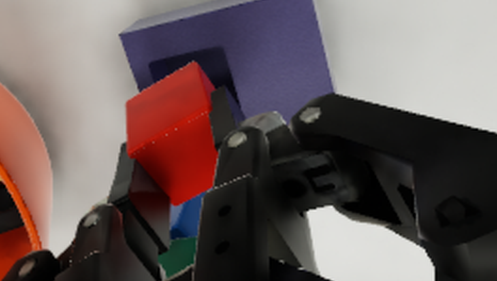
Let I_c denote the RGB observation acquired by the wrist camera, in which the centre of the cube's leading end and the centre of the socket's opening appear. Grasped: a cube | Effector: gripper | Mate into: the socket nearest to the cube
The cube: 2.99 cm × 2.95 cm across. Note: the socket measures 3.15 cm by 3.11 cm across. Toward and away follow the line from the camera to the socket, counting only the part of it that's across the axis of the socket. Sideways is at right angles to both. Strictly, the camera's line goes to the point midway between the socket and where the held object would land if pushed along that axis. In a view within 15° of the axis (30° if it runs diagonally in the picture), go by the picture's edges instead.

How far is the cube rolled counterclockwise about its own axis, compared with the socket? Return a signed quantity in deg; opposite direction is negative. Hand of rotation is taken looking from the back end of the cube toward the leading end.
12.4

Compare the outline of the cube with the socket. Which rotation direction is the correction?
Clockwise

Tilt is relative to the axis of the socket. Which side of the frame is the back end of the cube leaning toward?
Right

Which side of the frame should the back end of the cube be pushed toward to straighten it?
Left

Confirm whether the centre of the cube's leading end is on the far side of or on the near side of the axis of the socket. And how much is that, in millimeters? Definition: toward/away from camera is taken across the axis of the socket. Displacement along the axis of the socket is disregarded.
Far side, 1.1 mm

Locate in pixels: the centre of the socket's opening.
(195, 90)

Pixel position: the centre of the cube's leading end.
(180, 108)

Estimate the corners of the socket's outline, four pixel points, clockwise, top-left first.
(147, 62), (222, 44), (244, 118), (171, 131)

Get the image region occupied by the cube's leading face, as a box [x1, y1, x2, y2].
[123, 58, 234, 153]

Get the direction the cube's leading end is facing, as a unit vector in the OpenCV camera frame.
[-0.14, -0.49, 0.86]

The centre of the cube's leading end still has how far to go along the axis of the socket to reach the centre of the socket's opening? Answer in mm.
16.9 mm

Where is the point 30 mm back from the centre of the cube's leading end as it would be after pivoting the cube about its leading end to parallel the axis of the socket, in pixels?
(155, 149)

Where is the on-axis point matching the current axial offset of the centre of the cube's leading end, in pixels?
(185, 108)

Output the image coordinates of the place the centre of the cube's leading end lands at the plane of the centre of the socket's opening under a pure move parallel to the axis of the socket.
(191, 90)

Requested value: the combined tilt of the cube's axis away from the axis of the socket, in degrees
22.5 degrees
